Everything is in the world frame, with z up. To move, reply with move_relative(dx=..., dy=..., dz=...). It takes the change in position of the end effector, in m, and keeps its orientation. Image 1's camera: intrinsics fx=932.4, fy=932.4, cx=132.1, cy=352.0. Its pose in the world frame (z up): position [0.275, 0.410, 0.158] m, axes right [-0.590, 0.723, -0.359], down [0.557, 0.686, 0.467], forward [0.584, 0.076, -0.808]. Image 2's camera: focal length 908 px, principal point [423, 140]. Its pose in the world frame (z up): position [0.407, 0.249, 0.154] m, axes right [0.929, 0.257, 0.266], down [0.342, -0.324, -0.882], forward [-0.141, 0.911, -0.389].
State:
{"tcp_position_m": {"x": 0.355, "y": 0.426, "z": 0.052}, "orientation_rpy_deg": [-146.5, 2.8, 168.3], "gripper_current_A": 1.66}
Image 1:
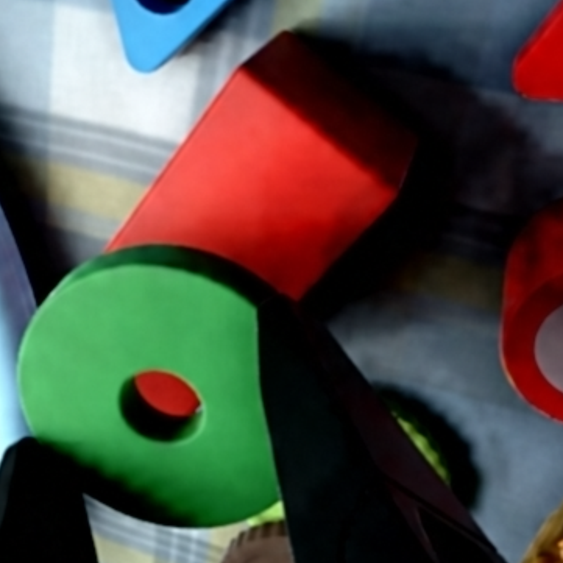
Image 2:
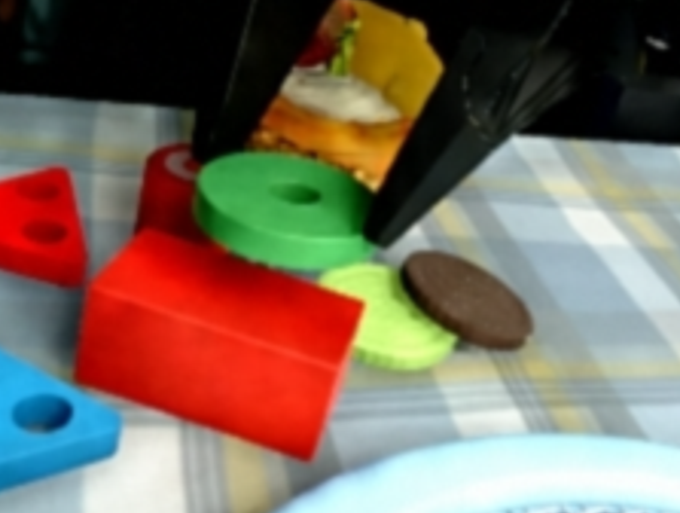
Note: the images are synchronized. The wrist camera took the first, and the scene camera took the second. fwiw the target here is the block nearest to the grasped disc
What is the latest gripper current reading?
1.66 A

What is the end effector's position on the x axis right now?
0.355

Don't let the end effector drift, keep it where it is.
move_relative(dx=0.000, dy=0.000, dz=0.000)

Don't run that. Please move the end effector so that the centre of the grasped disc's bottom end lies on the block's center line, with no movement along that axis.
move_relative(dx=-0.006, dy=-0.007, dz=0.000)
